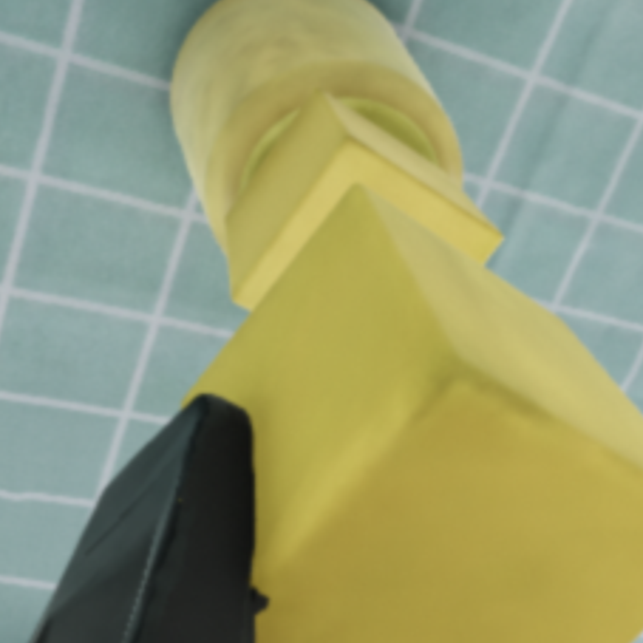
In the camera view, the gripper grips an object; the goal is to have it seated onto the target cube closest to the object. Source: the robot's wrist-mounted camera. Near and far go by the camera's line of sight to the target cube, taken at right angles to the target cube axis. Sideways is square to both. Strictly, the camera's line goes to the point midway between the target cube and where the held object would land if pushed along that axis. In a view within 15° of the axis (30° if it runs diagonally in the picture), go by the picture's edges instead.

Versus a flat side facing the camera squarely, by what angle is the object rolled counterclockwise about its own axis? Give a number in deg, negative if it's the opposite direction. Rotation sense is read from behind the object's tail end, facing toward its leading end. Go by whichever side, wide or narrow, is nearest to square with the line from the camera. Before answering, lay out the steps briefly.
Across its leading end, its midline runs from (295, 458) to (466, 253)
Square to the camera, that would run from (246, 411) to (506, 307)
So it's rolled about 34° counterclockwise
Answer: 34
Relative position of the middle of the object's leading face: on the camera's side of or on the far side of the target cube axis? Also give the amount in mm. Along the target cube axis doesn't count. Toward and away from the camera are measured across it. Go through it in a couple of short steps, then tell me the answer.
Leading end at (378, 358), target cube at (372, 269)
Gap along the axis ≈ 34.2 mm
Pushed straight on, it lands at (331, 241)
Its miss has a component of 41.8 px towards the camera
Scale that way ≈ 5.26 px/mm
Offset = 41.8 / 5.26 = 7.9 mm
Answer: 7.9 mm to the camera's side
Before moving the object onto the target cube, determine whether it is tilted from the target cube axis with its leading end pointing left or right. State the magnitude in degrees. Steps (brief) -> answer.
Leading end at (378, 358)
30 mm back along its center line: (455, 561)
If it were straight, that would be at (457, 557)
The difference has a component of 2.9 px left
At about 11.72 px/mm, that's 2.9 / 11.72 = 0.2 mm
Its tail end leans asin(0.2 / 30) = 0° that way
Answer: 0 degrees
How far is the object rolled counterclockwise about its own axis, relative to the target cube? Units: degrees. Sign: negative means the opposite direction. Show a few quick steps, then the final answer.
Across its leading end, its midline runs from (295, 458) to (466, 253)
Matched to the target cube, that would run from (299, 460) to (462, 250)
So it's rolled about 2° clockwise
Answer: -2
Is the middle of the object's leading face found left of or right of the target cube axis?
Left
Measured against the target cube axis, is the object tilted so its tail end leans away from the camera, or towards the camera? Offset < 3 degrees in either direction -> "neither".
neither
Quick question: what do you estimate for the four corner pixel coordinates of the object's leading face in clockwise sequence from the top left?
(354, 176), (563, 319), (398, 507), (177, 402)
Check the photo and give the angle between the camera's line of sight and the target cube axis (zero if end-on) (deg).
30
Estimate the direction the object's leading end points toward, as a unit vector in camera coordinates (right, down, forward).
[-0.21, -0.35, 0.91]
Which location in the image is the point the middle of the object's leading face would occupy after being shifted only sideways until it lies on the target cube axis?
(430, 391)
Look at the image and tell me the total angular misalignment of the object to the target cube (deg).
1
